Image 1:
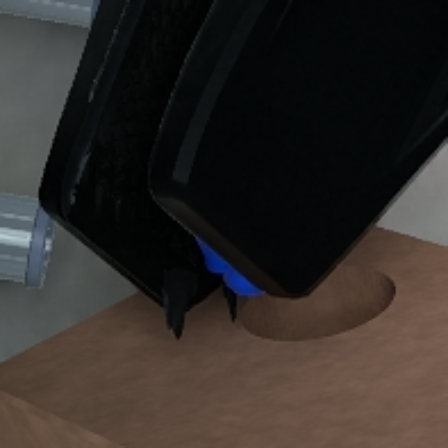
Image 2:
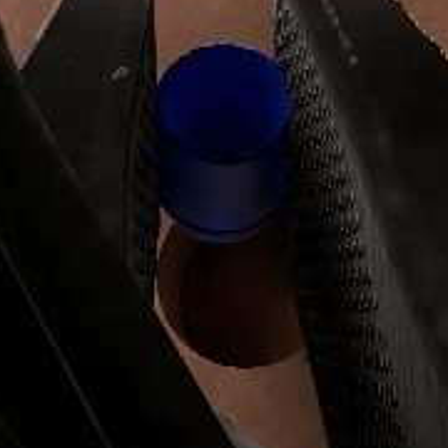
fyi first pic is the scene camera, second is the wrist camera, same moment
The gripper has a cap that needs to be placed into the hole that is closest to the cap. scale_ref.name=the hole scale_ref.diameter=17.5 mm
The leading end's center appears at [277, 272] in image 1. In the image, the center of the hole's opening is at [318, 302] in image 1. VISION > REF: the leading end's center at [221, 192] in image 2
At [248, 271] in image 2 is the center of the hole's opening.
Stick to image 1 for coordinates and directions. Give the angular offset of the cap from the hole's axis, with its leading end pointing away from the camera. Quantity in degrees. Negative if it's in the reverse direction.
-4
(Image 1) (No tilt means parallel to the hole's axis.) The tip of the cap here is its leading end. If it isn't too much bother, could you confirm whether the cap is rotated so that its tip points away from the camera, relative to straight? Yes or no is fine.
No
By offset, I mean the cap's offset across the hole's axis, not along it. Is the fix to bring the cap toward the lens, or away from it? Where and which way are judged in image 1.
Away from the lens, 4 mm.
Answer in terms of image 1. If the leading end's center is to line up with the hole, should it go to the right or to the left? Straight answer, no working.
Right
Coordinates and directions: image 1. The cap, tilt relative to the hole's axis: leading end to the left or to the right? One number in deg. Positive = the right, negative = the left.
+15
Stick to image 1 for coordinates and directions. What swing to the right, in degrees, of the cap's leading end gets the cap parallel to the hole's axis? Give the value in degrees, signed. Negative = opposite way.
-15
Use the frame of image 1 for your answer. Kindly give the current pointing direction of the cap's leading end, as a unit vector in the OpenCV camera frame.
[0.38, 0.87, 0.32]
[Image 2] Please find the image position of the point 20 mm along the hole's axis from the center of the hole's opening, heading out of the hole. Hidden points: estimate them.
[204, 207]
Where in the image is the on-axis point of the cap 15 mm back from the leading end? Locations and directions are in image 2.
[224, 109]
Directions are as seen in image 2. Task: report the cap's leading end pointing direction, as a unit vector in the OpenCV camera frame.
[-0.01, 0.63, 0.78]
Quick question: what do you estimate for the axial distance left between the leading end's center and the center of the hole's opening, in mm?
7 mm
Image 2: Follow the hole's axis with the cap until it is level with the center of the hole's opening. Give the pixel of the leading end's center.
[235, 214]
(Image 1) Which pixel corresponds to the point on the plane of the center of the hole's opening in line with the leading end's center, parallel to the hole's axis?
[288, 326]
